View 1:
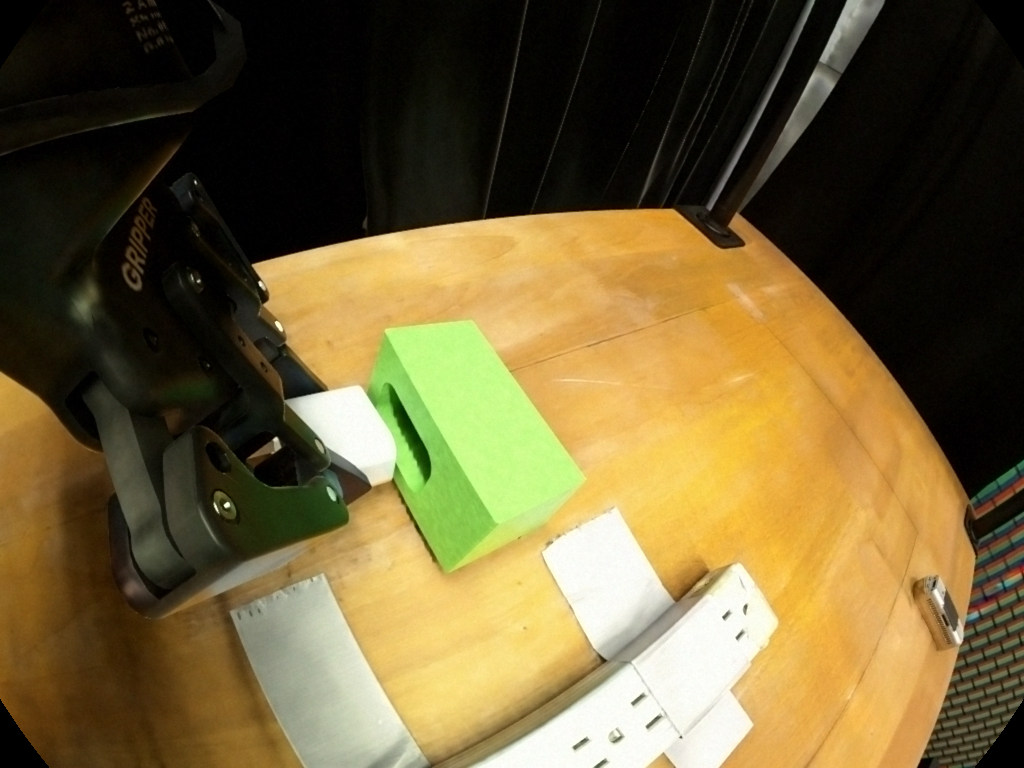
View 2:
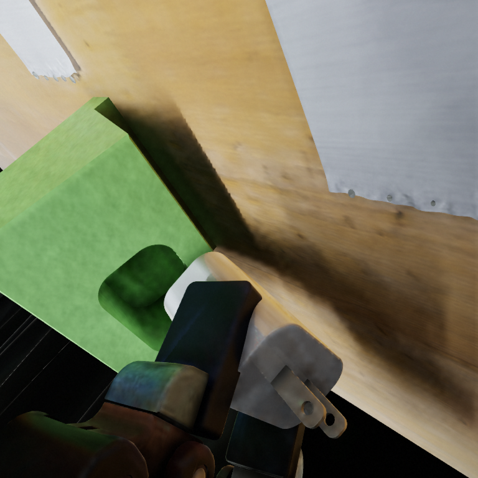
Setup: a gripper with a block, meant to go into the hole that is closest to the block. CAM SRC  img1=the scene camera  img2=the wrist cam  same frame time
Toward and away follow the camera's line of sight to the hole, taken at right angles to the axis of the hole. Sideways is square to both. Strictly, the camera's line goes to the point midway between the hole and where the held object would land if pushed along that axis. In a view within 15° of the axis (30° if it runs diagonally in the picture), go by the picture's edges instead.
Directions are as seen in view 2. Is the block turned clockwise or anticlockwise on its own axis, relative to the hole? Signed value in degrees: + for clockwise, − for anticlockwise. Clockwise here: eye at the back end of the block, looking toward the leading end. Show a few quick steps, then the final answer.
Across its leading end, its midline runs from (194,329) to (244,272)
Matched to the hole, that would run from (190,326) to (248,276)
So it's rolled about 11° anticlockwise
Answer: -11

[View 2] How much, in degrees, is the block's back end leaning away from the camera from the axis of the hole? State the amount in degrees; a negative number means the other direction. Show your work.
If it were straight, the block would be seen about 45° from end-on
It's seen about 45° from end-on
Its back end leans 45 - 45 = 0°
Answer: 0

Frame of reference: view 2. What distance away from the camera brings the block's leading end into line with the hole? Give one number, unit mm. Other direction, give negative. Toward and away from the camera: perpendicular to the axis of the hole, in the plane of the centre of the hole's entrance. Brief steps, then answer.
View 2: leading end at (219,300), hole at (162,302)
View 1: leading end at (372,432), hole at (400,438)
Let g be the gap along the axis, d the offset away from view 2's camera, and s the offset to the right in view 2
s ≈ 15.6 mm
In view 2 it looks 11.0 mm out along the axis: 0.65 g + 0.76 d - 0.07 s = 11.0
In view 1 it looks -5.4 mm across the axis (down is positive): -0.91 d + 0.42 s = -5.4
Solving: g = 3.2 mm, d = 13.1 mm
Answer: -13.1

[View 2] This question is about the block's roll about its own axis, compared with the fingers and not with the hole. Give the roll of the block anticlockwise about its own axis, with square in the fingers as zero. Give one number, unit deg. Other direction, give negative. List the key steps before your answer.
Across its leading end, its midline runs from (194,329) to (244,272)
Square in the fingers, that would run from (191,327) to (247,274)
So it's rolled about 8° anticlockwise
Answer: 8
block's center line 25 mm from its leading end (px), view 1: (317,446)
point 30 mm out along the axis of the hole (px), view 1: (327,457)
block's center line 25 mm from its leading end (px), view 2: (257,344)
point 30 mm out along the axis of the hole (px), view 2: (201,361)
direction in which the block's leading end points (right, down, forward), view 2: [-0.50, -0.40, 0.76]
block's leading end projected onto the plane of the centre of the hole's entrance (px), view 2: (215,296)
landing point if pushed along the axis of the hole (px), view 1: (379,430)

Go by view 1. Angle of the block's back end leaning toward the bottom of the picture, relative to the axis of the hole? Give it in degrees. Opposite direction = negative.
1
